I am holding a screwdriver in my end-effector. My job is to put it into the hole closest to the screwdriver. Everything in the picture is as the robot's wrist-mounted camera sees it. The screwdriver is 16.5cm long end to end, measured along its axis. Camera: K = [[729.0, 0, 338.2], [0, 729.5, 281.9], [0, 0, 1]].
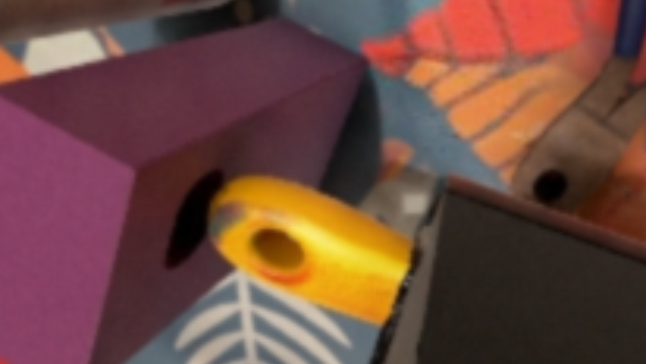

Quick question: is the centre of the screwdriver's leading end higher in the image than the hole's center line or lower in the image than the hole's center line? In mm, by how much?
higher, 4 mm
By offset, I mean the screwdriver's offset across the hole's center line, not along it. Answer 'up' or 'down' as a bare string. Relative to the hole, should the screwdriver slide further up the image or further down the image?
down
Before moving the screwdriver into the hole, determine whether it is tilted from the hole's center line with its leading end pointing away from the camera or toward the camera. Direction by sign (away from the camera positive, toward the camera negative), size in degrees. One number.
-0.3
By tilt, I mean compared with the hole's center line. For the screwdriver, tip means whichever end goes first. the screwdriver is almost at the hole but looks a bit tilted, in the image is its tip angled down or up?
its tip is angled down.
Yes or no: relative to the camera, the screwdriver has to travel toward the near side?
Yes
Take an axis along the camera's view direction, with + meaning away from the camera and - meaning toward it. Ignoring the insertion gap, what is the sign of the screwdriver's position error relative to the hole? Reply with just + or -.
+
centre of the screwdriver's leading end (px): x=211, y=202
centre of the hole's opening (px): x=194, y=219
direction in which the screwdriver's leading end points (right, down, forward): [-0.91, -0.40, 0.12]
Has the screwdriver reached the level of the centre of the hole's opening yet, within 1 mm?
yes
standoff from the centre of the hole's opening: 0 mm
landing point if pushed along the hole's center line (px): x=210, y=201
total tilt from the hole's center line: 4.8°
